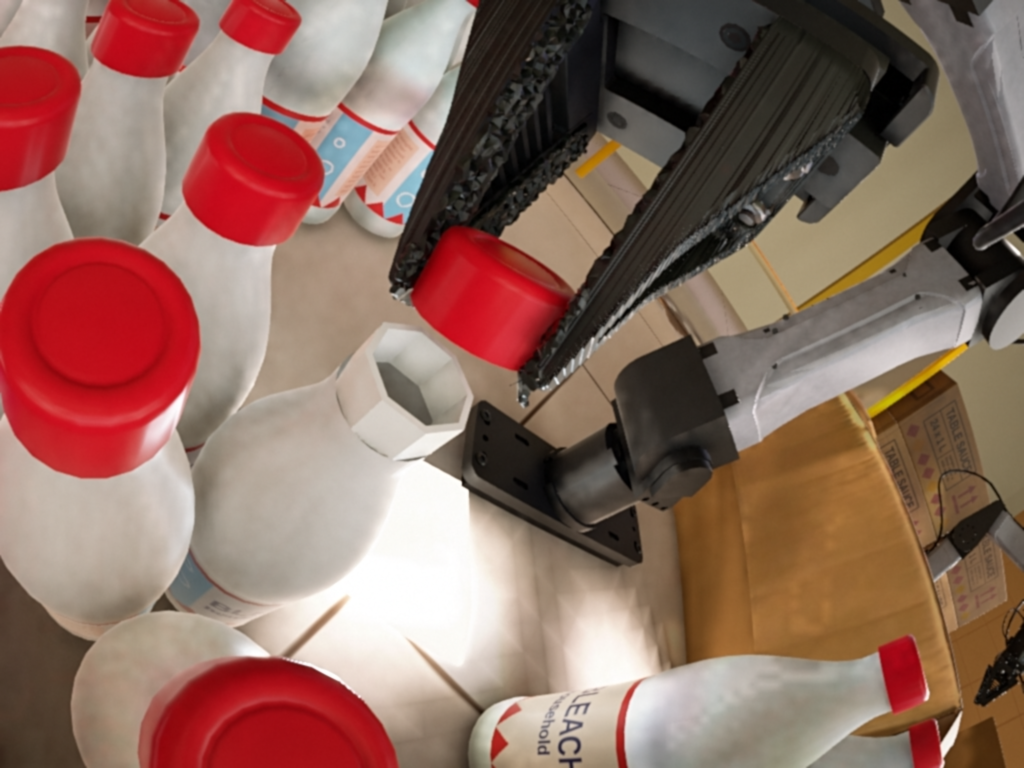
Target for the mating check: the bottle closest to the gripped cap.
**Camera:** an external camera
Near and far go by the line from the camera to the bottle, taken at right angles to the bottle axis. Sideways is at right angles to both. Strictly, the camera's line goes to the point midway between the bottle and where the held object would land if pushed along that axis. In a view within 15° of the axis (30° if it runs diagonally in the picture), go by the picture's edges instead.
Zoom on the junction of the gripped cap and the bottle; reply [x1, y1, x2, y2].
[340, 220, 610, 490]
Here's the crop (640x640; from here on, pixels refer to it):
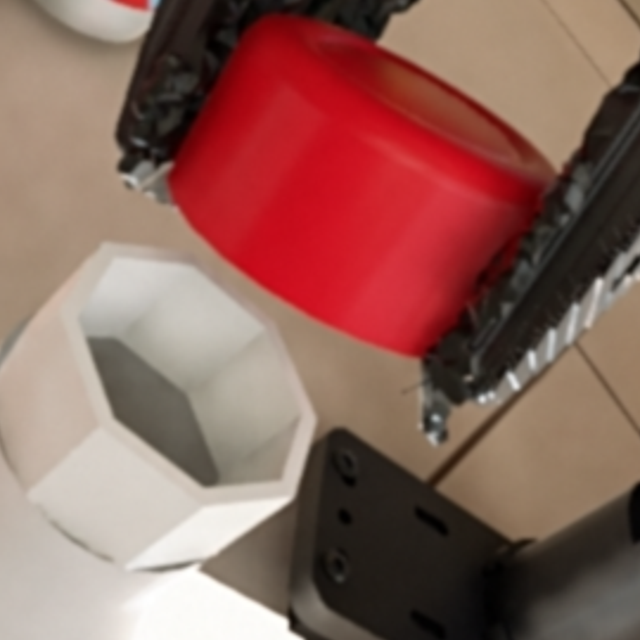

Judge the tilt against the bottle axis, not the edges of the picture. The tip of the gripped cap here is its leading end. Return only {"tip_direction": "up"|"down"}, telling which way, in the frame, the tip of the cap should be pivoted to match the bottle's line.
{"tip_direction": "up"}

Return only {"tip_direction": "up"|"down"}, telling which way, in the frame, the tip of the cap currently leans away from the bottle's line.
{"tip_direction": "down"}

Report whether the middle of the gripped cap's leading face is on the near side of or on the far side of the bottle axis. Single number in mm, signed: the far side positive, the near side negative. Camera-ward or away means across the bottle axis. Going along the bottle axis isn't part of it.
13

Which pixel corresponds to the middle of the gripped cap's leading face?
(332, 250)

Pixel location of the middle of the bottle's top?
(196, 368)

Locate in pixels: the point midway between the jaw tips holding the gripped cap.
(291, 292)

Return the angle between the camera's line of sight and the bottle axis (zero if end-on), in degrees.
51.6

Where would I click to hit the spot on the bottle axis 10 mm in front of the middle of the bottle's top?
(281, 295)

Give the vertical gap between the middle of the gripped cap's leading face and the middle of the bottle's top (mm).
8

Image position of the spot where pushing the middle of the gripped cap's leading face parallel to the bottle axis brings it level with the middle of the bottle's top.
(265, 307)
